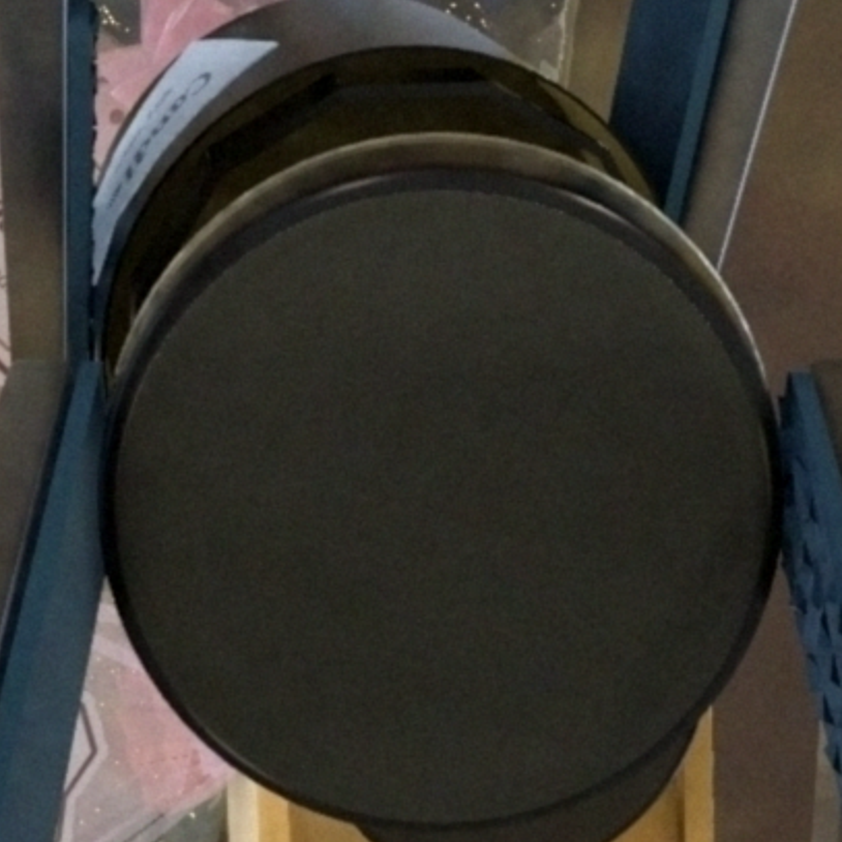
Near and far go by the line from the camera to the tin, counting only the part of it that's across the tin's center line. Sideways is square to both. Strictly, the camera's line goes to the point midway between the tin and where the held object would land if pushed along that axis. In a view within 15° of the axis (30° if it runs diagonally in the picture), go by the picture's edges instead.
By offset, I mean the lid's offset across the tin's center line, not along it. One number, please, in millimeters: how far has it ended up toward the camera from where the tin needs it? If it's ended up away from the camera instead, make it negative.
-7 mm
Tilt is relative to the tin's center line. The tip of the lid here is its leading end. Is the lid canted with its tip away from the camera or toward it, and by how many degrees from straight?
Tip away from the camera, 6°
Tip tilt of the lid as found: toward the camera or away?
As found, the tip is tilted 6° away from the camera.
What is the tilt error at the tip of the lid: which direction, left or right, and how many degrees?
Right, 11°
